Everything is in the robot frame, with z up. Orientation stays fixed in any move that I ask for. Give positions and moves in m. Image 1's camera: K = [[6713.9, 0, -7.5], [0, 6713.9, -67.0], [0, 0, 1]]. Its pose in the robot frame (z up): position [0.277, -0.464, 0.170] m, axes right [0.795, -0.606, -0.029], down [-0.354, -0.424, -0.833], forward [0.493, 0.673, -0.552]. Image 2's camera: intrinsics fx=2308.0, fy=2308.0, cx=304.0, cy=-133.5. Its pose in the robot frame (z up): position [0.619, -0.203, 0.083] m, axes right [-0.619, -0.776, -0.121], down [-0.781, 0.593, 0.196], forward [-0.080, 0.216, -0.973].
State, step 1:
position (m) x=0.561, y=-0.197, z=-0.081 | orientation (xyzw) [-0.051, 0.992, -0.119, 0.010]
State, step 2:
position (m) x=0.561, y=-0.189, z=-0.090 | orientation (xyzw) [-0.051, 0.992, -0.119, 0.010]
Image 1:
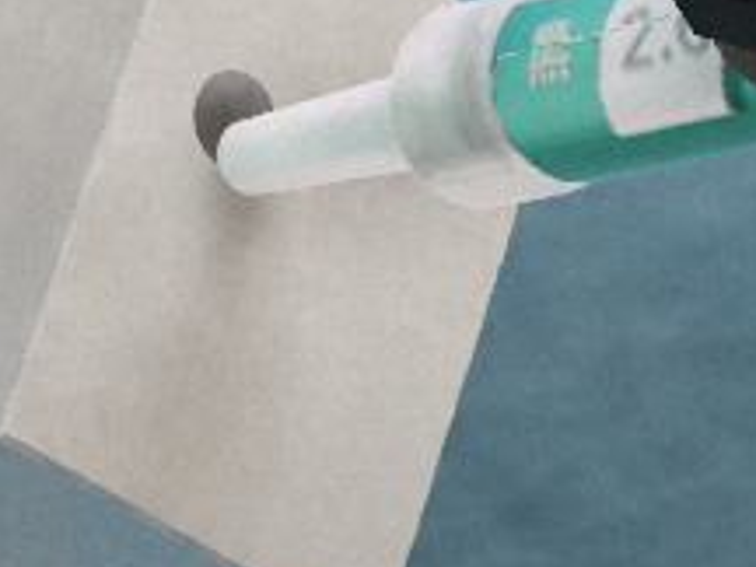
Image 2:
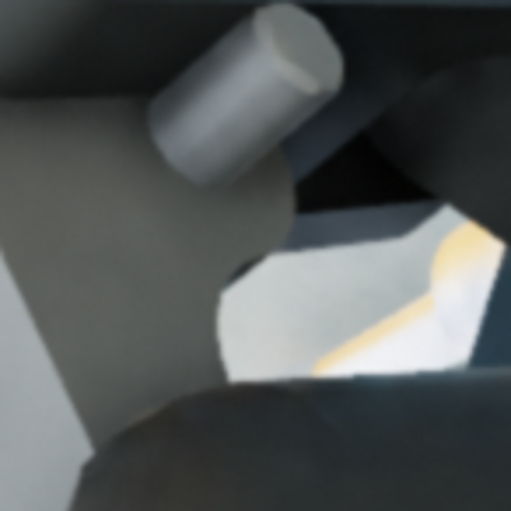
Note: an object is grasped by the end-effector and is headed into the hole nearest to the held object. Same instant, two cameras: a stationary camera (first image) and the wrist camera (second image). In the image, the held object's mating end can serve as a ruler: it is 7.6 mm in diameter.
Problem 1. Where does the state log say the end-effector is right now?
x=0.561, y=-0.189, z=-0.090

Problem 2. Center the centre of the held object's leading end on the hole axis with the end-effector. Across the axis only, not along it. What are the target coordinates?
x=0.562, y=-0.187, z=-0.087
